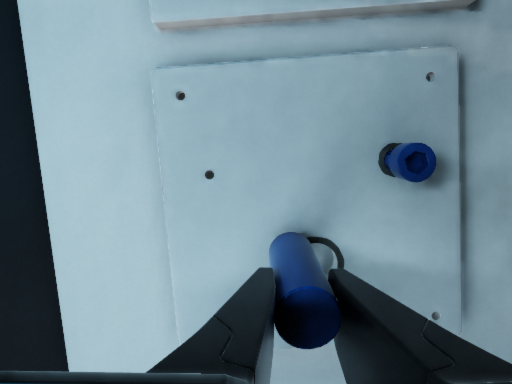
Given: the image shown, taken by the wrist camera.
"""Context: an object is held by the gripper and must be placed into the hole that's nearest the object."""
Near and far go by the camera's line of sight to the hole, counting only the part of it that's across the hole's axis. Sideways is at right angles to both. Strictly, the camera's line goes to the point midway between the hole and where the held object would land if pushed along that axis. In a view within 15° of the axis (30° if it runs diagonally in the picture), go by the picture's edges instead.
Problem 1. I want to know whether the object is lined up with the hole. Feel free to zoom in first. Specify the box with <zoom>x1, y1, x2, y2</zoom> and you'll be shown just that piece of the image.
<zoom>200, 180, 350, 330</zoom>
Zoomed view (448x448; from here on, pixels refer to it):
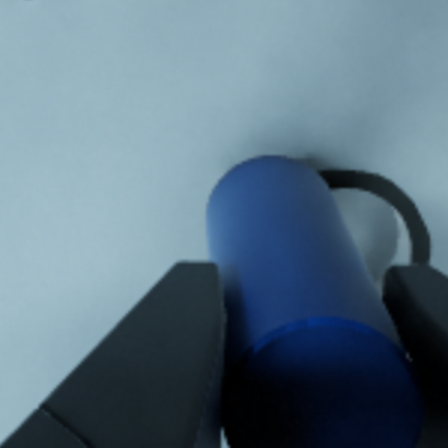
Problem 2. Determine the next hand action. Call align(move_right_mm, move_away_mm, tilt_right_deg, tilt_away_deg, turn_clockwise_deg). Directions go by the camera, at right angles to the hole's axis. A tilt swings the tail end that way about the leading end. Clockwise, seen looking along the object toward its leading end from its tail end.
align(6.4, 9.8, 2, -2, 0)
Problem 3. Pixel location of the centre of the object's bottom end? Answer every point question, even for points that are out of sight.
(270, 217)
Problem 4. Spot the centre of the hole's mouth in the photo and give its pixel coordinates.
(344, 254)
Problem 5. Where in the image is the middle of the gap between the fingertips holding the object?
(282, 315)
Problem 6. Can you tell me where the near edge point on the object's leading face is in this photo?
(243, 159)
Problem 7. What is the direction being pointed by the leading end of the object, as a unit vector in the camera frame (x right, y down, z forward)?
[0.01, -0.15, 0.99]
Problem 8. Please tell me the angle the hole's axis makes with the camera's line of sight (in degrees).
20
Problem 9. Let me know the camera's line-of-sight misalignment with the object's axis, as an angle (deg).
19
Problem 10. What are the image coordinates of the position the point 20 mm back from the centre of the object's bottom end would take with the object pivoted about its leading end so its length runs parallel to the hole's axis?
(290, 270)
